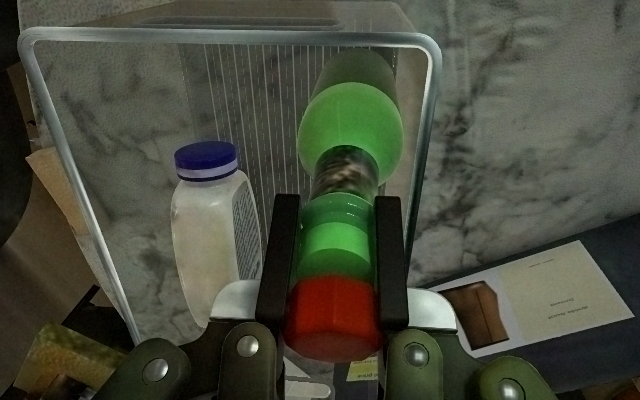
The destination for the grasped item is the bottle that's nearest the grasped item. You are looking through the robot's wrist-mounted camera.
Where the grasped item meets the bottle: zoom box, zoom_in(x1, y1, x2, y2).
zoom_in(250, 210, 410, 370)
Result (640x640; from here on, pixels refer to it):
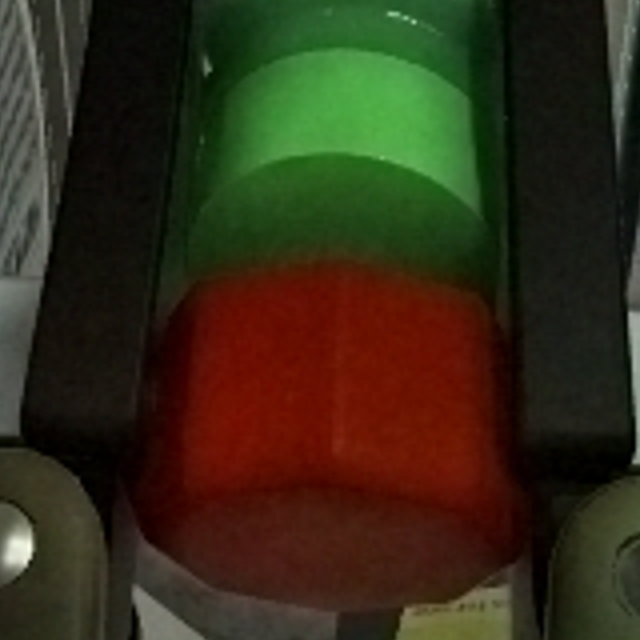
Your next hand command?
Tilt the grasped item's back end 4° left and 17° closer to the camera, pivoting on its leading end. Move the grasped item 2.7 mm closer to the camera. Then push it straight on.
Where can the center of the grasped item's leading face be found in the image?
(336, 350)
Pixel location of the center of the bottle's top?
(342, 278)
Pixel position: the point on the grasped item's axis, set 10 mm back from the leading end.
(331, 498)
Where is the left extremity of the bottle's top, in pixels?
(181, 259)
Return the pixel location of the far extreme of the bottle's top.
(330, 391)
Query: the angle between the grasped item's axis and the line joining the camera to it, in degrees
64°
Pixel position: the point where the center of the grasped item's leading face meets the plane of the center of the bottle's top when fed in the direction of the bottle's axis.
(341, 307)
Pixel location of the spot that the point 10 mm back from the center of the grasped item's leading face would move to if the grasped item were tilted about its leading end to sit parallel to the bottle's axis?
(323, 472)
